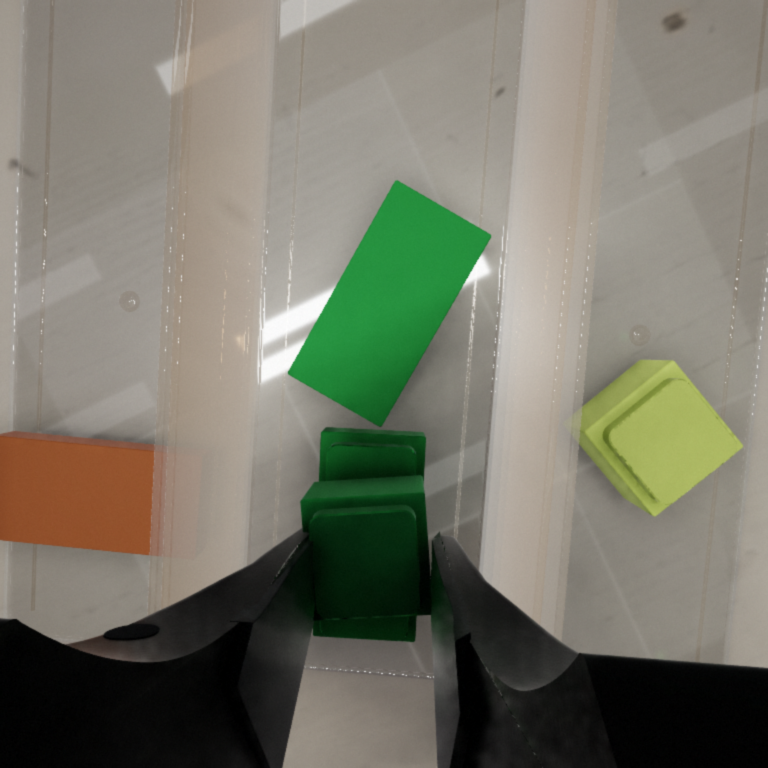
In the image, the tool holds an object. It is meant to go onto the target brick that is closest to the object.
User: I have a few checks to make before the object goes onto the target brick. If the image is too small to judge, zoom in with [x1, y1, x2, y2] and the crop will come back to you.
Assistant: [140, 290, 590, 740]
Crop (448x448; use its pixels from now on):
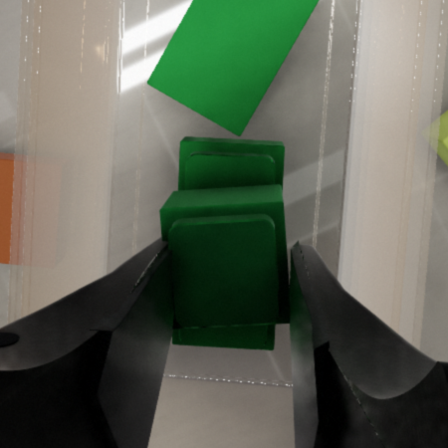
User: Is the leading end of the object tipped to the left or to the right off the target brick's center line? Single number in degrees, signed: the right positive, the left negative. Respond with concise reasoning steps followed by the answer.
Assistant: Leading end at [230, 240]
20 mm back along its center line: [225, 268]
If it were straight, that would be at [226, 268]
The difference has a component of 1.6 px to the left
At about 3.94 px/mm, that's 1.6 / 3.94 = 0.4 mm
Its tail end leans asin(0.4 / 20) = 1° that way, so its leading end points to the right
Answer: 1
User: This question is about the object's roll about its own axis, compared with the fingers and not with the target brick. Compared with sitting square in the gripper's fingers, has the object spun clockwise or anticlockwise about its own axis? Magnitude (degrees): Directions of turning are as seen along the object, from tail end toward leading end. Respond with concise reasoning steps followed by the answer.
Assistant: Across its leading end, its midline runs from [176, 244] to [284, 237]
Square in the fingers, that would run from [176, 238] to [284, 243]
So it's rolled about 6° anticlockwise
Answer: 6° anticlockwise
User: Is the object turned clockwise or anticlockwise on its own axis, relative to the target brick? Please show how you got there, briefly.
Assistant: Across its leading end, its midline runs from [176, 244] to [284, 237]
Matched to the target brick, that would run from [176, 237] to [284, 244]
So it's rolled about 7° anticlockwise
Answer: anticlockwise
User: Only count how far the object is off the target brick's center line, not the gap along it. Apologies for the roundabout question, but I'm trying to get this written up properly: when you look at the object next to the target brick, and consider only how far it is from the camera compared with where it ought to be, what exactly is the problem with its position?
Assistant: It's too close to the camera
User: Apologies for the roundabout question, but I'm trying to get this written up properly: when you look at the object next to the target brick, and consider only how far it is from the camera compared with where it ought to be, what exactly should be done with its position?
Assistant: Move it farther from the camera
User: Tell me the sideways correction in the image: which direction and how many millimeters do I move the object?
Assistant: Left, 0.7 mm
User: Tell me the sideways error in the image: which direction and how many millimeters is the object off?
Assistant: Right, 0.7 mm
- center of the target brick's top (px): [226, 253]
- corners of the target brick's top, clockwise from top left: [185, 152], [276, 157], [266, 351], [177, 346]
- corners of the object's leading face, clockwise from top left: [172, 190], [281, 183], [288, 291], [181, 296]
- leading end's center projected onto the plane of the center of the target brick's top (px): [230, 239]
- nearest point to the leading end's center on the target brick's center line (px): [226, 254]
